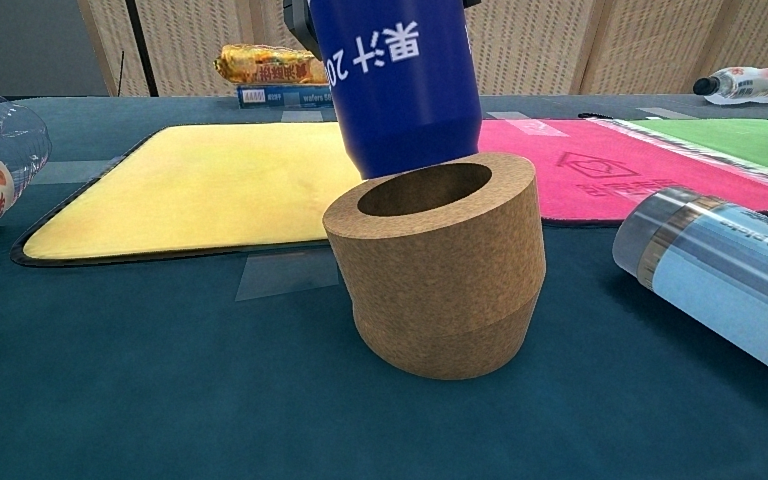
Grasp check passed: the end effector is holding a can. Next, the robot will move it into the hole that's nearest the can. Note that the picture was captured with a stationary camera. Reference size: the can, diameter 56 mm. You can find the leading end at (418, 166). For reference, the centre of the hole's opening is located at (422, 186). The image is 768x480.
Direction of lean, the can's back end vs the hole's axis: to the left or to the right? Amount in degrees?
Right, 2°

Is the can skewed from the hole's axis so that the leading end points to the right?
No

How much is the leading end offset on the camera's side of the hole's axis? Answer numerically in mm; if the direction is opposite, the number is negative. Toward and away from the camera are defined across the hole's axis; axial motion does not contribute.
-3

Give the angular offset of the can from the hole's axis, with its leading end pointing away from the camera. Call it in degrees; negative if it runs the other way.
-13
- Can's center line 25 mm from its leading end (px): (405, 104)
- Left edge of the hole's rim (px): (357, 203)
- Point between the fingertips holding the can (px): (386, 13)
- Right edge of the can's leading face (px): (478, 152)
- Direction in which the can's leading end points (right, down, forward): [0.23, 0.95, 0.20]
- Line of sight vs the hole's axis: 73°
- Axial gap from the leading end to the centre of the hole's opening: 8 mm
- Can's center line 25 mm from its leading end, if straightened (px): (403, 104)
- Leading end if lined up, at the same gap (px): (417, 168)
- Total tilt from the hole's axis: 13°
